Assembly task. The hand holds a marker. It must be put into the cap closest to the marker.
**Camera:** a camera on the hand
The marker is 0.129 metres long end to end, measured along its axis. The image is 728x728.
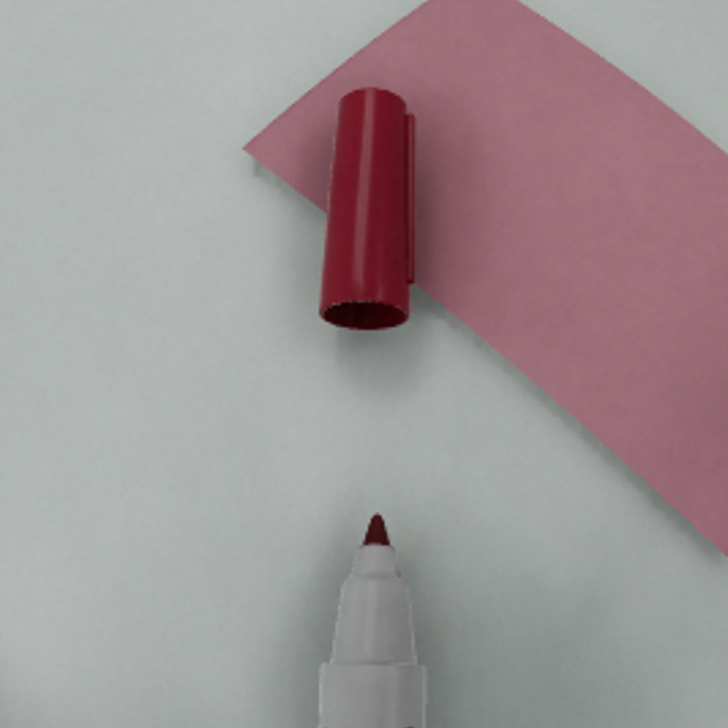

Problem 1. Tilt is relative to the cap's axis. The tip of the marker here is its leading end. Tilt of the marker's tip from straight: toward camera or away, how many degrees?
Away, 13.3°

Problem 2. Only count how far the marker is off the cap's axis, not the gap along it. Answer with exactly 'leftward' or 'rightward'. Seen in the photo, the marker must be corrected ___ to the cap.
leftward

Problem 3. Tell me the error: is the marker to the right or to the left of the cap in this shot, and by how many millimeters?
To the right, 3 millimeters

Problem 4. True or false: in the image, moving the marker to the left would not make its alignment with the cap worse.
True
